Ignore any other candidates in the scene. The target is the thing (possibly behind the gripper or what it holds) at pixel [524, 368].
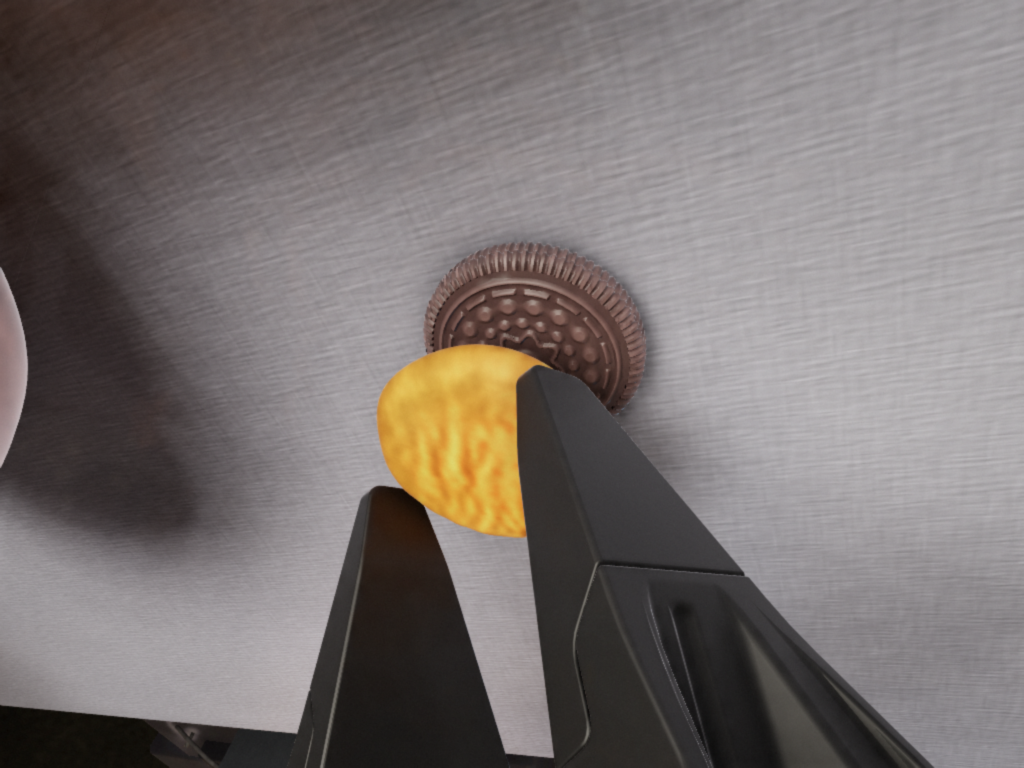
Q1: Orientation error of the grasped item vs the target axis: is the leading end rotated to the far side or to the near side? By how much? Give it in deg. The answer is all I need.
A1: 0 degrees

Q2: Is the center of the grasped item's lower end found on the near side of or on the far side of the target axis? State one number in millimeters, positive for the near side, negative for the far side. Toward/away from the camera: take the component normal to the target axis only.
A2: -5

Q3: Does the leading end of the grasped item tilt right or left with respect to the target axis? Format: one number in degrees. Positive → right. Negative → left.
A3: 1
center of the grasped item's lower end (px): (498, 439)
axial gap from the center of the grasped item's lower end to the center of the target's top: 15 mm
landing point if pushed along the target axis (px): (517, 386)
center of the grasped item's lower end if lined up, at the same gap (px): (505, 420)
